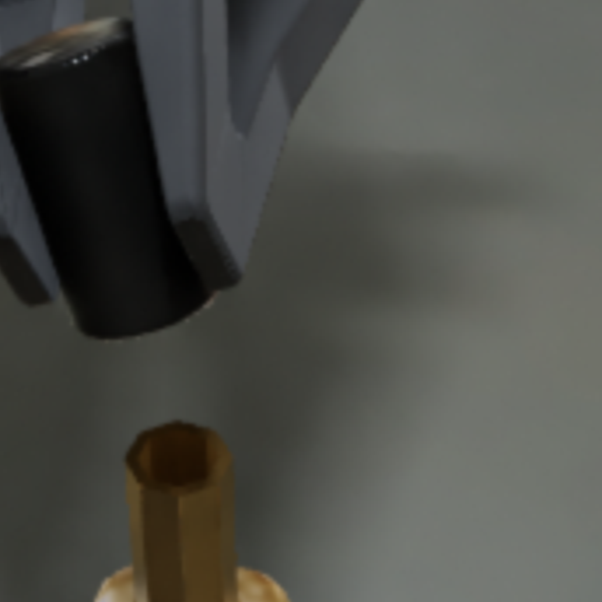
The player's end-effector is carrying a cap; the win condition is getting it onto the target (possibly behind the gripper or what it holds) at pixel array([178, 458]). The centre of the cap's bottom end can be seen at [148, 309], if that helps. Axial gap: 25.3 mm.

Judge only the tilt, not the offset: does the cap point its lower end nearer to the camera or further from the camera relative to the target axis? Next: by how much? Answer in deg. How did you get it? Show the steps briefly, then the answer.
If it were straight, the cap would be seen about 49° from end-on
It's seen about 70° from end-on
Its upper end leans 70 - 49 = 21° further from the camera, so its lower end points nearer to the camera
=> Nearer, 21°
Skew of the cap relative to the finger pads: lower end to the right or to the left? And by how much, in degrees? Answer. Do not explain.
0°
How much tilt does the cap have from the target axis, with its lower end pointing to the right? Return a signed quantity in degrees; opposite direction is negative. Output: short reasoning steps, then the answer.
Lower end at [148, 309]
20 mm back along its center line: [89, 131]
If it were straight, that would be at [138, 153]
The difference has a component of 48.9 px to the left
At about 10.15 px/mm, that's 48.9 / 10.15 = 4.8 mm
Its upper end leans asin(4.8 / 20) = 14° that way, so its lower end points to the right
=> 14
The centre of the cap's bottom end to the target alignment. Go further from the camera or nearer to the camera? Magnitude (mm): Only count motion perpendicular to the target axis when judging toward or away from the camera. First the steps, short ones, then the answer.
Lower end at [148, 309], target at [178, 458]
Gap along the axis ≈ 25.3 mm
Pushed straight on, it lands at [159, 484]
Its miss has a component of 25.5 px nearer to the camera
Scale that way ≈ 6.46 px/mm
Offset = 25.5 / 6.46 = 3.9 mm
=> Further, 3.9 mm
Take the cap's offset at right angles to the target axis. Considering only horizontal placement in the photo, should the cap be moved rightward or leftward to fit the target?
It should be moved rightward.
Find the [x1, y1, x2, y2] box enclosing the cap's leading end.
[75, 276, 222, 344]
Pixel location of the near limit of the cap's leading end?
[143, 339]
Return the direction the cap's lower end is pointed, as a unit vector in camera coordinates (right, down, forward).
[0.33, 0.92, 0.23]
